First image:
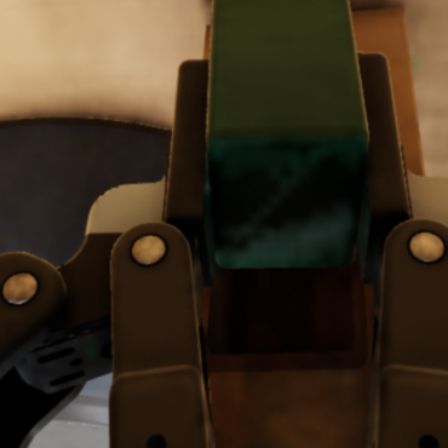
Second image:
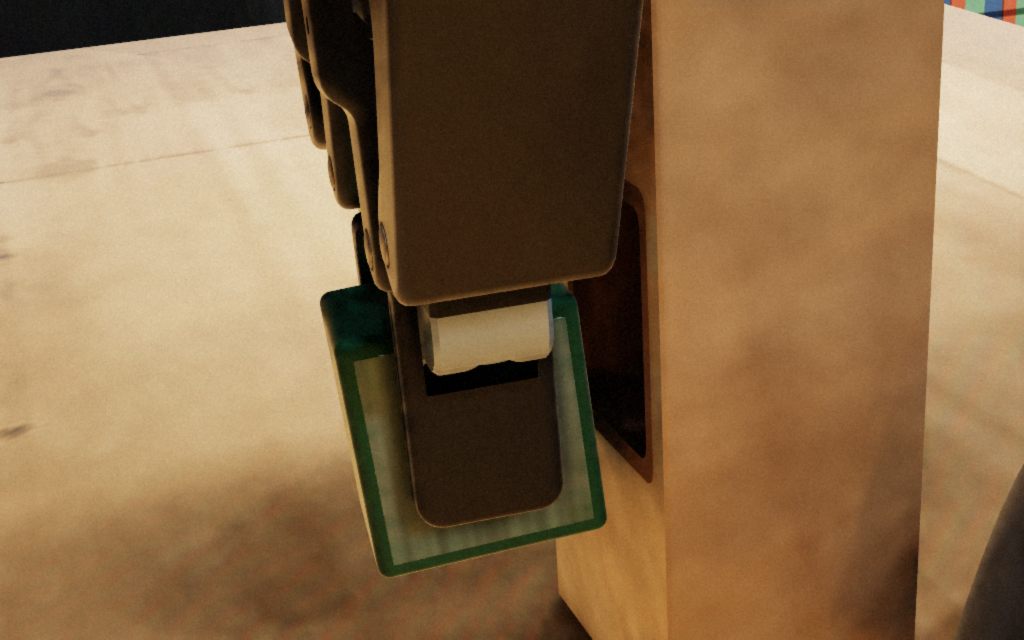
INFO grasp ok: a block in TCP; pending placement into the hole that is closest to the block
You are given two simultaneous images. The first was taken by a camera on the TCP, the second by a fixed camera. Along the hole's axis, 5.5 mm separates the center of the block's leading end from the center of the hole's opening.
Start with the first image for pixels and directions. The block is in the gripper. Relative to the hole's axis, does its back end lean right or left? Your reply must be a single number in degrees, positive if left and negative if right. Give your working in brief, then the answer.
Leading end at (282, 189)
30 mm back along its center line: (283, 80)
If it were straight, that would be at (260, 90)
The difference has a component of 24.6 px right
At about 5.69 px/mm, that's 24.6 / 5.69 = 4.3 mm
Its back end leans asin(4.3 / 30) = 8° that way, so its leading end points left
Answer: -8
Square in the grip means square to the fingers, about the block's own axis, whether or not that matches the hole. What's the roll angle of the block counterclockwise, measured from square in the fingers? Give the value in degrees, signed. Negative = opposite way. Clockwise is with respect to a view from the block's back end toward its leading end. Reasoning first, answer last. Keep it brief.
Across its leading end, its midline runs from (218, 190) to (345, 188)
Square in the fingers, that would run from (218, 189) to (345, 189)
So it's rolled about 1° counterclockwise
Answer: 1
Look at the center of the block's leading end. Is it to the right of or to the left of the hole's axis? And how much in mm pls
3.2 mm right
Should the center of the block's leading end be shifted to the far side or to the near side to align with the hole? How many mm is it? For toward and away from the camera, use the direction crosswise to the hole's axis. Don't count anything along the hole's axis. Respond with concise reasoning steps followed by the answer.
The first image: leading end at (282, 189), hole at (280, 255)
The second image: leading end at (574, 384), hole at (606, 309)
Let g be the gap along the axis, d the offset away from the first image's camera, and s the offset to the right in the first image
s ≈ 3.2 mm
In the first image it looks 12.7 mm out along the axis: 0.53 g + 0.85 d - 0.02 s = 12.7
In the second image it looks 7.2 mm out along the axis: 0.94 g + 0.08 d + 0.34 s = 7.2
Solving: g = 5.5 mm, d = 11.6 mm
Answer: 11.6 mm to the near side
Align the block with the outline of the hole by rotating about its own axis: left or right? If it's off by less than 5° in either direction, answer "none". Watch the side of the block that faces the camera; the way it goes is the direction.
none
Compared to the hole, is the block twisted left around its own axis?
no
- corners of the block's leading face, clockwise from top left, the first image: (220, 121), (337, 119), (354, 270), (216, 272)
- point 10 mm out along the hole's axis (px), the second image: (545, 321)
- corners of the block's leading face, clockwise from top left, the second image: (538, 245), (578, 294), (611, 530), (570, 461)
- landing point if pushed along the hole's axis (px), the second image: (606, 377)
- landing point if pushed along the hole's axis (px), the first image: (285, 205)
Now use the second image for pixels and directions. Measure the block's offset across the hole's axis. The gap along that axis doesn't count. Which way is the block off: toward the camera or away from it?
Away from the camera, 5.9 mm.
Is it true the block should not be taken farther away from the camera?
Yes
